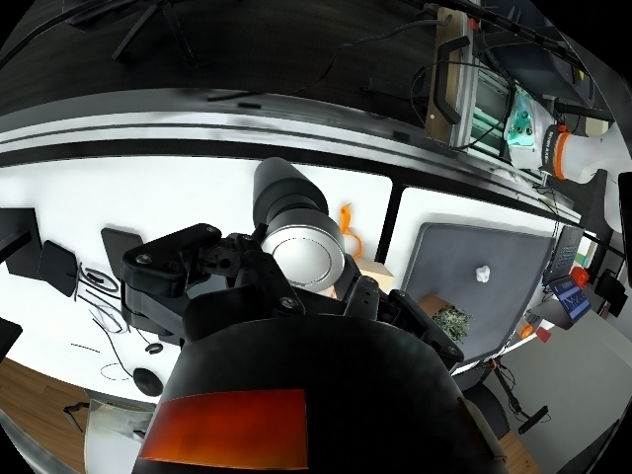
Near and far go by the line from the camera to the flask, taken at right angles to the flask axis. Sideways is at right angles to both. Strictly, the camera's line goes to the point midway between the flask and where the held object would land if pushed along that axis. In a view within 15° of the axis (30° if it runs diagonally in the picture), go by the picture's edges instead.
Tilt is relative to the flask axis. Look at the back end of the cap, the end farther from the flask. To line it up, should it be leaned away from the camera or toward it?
Toward it
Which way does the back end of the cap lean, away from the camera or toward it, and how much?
Away from the camera, 4 degrees.
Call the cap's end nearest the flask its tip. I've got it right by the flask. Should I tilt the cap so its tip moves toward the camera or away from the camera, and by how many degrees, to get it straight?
Tip away from the camera, 4°
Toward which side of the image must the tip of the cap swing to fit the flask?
Left
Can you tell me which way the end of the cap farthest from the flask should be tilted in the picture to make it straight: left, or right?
Right
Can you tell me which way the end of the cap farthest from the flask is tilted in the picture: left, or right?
Left
